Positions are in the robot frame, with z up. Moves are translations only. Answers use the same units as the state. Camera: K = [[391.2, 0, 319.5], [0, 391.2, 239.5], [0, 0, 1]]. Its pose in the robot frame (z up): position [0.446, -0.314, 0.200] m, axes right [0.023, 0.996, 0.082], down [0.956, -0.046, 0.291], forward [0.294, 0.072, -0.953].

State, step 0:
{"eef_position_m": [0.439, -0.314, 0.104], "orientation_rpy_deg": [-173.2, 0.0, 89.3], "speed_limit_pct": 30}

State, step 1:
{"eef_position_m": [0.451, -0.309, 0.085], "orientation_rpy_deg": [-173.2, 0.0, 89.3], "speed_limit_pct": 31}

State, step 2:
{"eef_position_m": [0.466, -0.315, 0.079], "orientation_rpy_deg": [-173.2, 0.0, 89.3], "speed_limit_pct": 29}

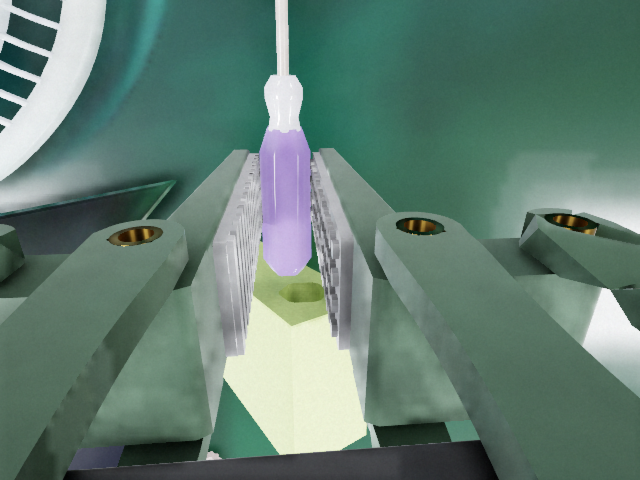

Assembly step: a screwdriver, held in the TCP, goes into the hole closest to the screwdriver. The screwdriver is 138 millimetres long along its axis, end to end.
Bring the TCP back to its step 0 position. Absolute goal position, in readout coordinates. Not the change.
[0.439, -0.314, 0.104]
